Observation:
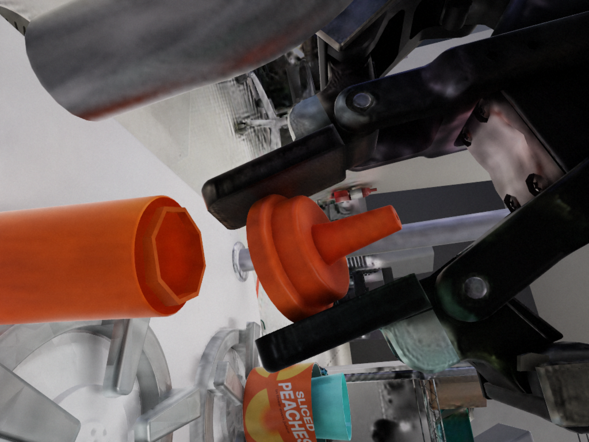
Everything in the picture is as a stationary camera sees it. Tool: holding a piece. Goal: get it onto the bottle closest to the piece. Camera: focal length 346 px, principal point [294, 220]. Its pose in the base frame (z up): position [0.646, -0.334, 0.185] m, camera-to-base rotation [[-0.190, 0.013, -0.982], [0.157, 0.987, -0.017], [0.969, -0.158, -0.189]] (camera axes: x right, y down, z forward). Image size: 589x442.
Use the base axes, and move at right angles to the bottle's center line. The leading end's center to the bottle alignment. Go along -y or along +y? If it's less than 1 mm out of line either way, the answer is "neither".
-y
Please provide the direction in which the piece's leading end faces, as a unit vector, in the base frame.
[-0.21, 0.29, -0.93]
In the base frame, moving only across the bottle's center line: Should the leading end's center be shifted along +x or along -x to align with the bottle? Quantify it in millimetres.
-x, 3.1 mm
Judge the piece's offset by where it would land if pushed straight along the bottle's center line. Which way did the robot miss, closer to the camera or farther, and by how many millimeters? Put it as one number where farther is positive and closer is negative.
-2.7 mm
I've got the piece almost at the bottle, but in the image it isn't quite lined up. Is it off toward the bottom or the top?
bottom
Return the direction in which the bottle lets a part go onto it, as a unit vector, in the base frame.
[0.00, 0.00, -1.00]
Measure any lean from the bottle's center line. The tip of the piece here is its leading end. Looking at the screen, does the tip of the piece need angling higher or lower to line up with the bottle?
Higher
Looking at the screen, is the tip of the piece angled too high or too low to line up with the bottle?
Too low
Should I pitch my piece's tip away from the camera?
No.
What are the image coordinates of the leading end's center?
[285, 260]
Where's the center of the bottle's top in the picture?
[182, 253]
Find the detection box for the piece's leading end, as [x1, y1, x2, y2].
[242, 201, 320, 326]
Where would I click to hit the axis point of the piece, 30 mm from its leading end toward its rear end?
[390, 211]
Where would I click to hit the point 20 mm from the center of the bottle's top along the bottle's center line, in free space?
[247, 244]
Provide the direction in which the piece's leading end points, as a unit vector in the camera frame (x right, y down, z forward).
[-0.82, 0.43, 0.38]
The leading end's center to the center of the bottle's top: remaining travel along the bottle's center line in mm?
30.9 mm
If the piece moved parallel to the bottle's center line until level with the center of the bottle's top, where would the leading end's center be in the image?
[180, 275]
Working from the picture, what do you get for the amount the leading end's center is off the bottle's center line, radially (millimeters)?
6.6 mm
